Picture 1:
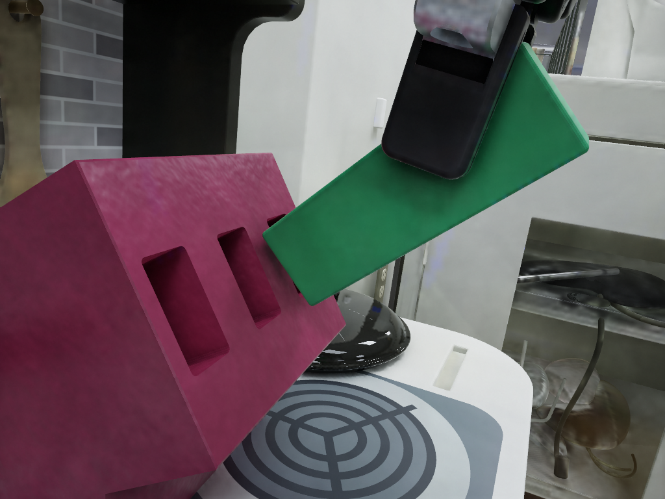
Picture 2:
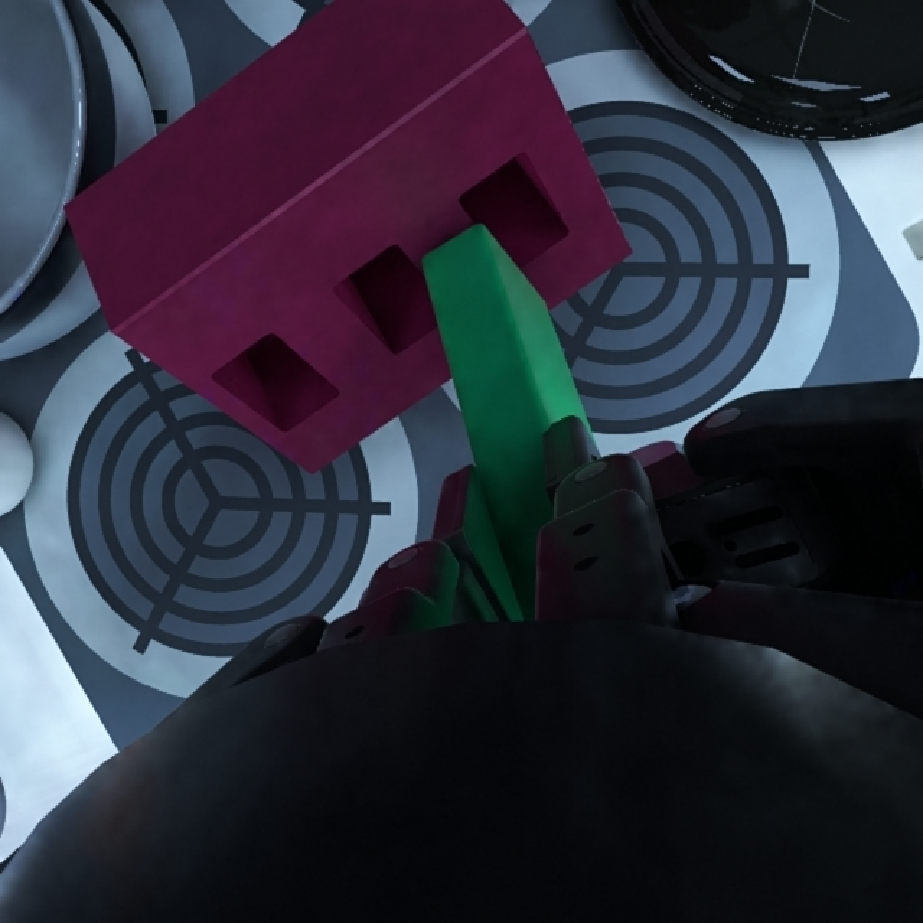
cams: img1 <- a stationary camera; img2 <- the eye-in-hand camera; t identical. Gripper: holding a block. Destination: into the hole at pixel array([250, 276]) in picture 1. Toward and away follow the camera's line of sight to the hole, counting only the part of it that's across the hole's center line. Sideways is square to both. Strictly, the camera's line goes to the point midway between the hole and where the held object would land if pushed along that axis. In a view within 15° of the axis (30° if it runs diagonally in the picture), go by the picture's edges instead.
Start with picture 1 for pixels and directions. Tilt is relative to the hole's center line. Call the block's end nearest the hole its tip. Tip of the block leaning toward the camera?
No

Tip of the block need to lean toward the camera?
Yes

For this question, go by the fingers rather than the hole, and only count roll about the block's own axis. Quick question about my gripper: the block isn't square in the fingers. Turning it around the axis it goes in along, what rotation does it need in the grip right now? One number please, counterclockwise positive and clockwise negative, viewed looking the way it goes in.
-6°

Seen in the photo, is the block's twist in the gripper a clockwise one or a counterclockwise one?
It's a counterclockwise twist.

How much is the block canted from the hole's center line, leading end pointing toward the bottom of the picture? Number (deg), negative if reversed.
9

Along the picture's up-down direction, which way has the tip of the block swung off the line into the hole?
Downward

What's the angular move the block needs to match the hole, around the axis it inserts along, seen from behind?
5 degrees clockwise

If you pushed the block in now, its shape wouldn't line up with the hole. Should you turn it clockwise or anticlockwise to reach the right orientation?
Turn it clockwise.

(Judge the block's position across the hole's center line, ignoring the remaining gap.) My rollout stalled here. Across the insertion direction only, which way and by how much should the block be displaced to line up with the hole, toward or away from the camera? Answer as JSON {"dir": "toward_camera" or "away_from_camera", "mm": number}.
{"dir": "toward_camera", "mm": 18}
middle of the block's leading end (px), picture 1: (296, 263)
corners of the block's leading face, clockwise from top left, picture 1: (258, 235), (283, 221), (330, 289), (309, 309)
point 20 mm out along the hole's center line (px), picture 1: (306, 253)
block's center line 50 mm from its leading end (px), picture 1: (417, 184)
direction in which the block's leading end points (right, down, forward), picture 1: [-0.70, 0.45, 0.56]
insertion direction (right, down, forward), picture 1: [-0.86, 0.34, 0.39]
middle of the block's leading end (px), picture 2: (484, 279)
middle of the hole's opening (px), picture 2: (395, 302)
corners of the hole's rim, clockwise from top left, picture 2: (329, 289), (395, 242), (454, 314), (395, 356)
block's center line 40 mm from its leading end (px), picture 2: (529, 424)
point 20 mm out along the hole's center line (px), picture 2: (435, 370)
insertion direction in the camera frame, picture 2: [-0.42, -0.75, 0.51]
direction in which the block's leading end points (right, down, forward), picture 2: [-0.20, -0.76, 0.61]
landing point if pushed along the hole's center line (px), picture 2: (471, 259)
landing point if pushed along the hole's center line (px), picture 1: (280, 269)

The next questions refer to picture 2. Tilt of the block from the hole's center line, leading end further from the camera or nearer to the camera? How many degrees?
further, 9°
